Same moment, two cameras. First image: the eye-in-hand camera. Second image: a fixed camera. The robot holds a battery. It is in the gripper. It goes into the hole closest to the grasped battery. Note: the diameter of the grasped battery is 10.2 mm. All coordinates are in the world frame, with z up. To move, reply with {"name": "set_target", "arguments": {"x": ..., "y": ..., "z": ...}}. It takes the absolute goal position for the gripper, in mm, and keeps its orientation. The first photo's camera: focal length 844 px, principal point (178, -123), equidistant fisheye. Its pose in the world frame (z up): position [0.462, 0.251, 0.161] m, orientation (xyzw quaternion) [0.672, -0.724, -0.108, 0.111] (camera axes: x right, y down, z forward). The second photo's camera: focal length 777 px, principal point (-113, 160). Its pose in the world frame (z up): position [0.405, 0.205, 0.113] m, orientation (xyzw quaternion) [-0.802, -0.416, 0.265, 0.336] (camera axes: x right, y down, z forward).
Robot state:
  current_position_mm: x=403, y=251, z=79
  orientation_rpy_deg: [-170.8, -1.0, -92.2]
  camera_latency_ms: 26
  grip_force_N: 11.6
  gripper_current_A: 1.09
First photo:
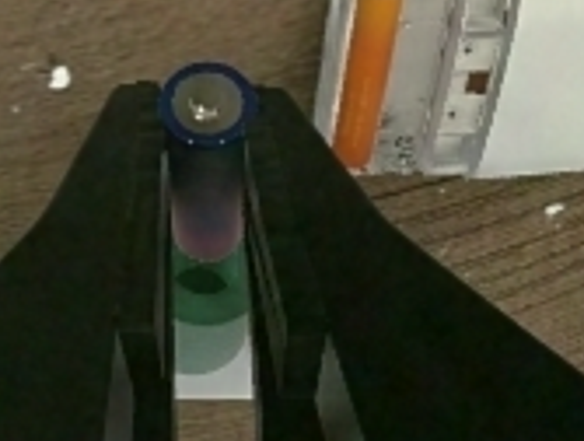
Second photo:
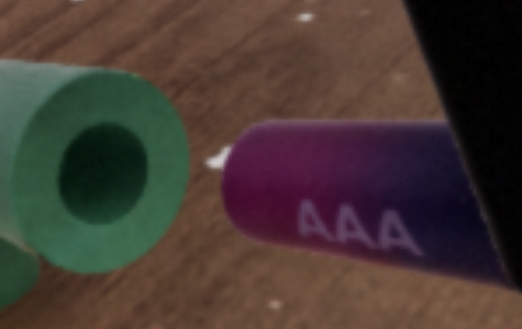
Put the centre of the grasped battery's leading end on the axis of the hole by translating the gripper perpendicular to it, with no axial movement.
{"name": "set_target", "arguments": {"x": 404, "y": 250, "z": 76}}
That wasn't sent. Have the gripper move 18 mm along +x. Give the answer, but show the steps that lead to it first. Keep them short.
Now at x=403, y=251, z=79
Move by x=18, y=0, z=0
x: 403 + 18 = 421
y: 251 + 0 = 251
z: 79 + 0 = 79
Answer: {"name": "set_target", "arguments": {"x": 421, "y": 251, "z": 79}}
